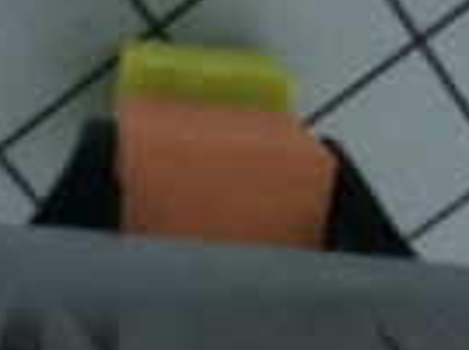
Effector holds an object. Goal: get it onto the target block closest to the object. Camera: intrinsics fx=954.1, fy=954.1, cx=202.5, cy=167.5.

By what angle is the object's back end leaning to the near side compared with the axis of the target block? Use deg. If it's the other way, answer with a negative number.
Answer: -1

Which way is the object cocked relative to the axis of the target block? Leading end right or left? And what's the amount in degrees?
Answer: left, 1°

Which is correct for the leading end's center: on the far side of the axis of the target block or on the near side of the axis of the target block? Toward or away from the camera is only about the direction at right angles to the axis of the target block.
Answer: far side

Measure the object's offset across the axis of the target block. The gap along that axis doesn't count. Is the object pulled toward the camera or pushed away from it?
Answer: pushed

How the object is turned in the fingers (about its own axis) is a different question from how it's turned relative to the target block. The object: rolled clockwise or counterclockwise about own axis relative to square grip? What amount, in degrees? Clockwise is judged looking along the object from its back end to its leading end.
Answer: 0°

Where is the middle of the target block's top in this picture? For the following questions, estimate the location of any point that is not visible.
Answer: (198, 157)

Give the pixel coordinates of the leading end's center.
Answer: (196, 187)

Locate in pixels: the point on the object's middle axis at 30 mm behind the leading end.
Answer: (214, 239)

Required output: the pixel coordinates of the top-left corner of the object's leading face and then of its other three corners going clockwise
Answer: (117, 93), (296, 112), (270, 275), (99, 260)

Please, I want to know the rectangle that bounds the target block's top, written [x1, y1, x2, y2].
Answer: [104, 61, 296, 246]

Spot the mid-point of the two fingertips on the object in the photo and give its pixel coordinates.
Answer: (209, 169)

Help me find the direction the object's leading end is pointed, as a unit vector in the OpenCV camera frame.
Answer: [-0.11, -0.27, 0.96]

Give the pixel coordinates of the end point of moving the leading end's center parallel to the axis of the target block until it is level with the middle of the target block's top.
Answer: (195, 183)

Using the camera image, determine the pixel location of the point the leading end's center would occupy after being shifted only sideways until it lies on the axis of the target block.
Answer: (200, 161)

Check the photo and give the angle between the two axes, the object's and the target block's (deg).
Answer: 2°
